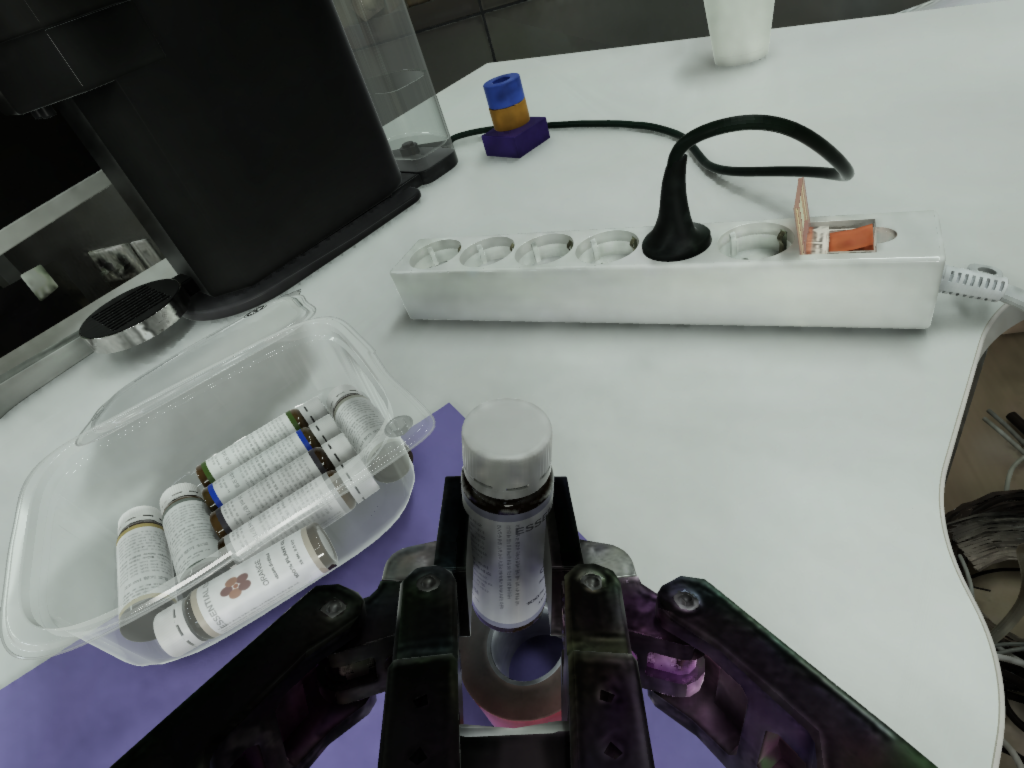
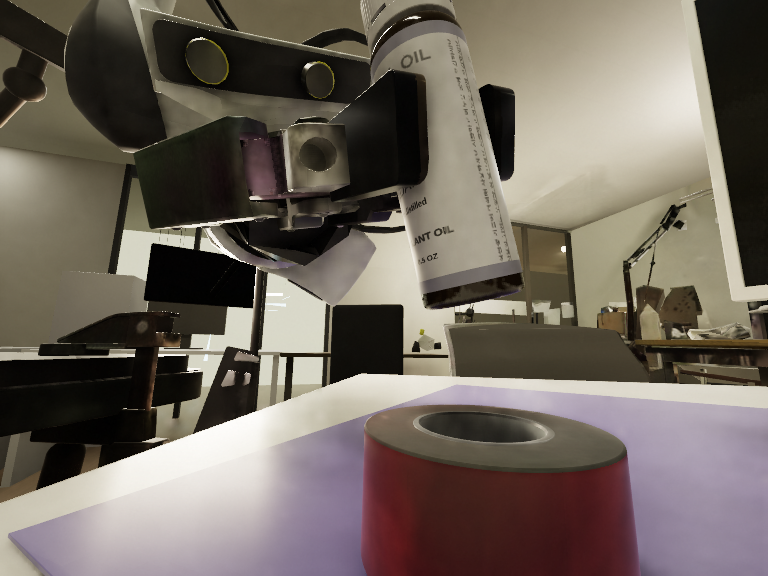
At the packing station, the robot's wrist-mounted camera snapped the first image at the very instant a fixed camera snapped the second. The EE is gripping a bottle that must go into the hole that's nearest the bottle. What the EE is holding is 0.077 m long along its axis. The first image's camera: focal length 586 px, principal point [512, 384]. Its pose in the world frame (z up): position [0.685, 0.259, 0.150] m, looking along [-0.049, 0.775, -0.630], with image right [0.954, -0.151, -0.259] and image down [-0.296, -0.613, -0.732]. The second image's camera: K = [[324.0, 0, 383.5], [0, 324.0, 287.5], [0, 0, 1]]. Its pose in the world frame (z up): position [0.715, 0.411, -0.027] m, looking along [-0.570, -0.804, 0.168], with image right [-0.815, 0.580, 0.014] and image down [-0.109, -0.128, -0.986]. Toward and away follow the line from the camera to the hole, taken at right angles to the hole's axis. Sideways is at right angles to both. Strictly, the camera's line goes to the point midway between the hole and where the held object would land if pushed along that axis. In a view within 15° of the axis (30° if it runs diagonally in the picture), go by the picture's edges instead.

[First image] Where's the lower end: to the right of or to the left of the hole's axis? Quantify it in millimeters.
0.9 mm right
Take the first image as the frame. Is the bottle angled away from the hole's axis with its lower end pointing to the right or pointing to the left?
left
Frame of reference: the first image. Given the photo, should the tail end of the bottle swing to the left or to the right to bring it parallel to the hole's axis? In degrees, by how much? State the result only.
13° left
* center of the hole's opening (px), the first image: [527, 640]
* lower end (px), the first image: [508, 598]
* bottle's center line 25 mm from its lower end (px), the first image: [508, 553]
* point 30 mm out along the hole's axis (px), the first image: [504, 597]
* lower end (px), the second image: [473, 300]
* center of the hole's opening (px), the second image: [478, 424]
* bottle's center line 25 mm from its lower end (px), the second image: [449, 198]
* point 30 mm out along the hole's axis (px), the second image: [473, 291]
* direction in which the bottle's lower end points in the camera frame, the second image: [0.22, 0.98, -0.05]
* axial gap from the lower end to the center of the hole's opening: 27.7 mm
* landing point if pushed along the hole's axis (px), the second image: [477, 425]
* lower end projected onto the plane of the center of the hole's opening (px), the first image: [529, 638]
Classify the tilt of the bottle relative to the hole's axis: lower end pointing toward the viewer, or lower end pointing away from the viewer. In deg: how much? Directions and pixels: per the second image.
10° away
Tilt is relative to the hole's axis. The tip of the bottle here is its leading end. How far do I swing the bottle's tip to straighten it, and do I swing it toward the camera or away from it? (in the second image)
10°, toward the camera
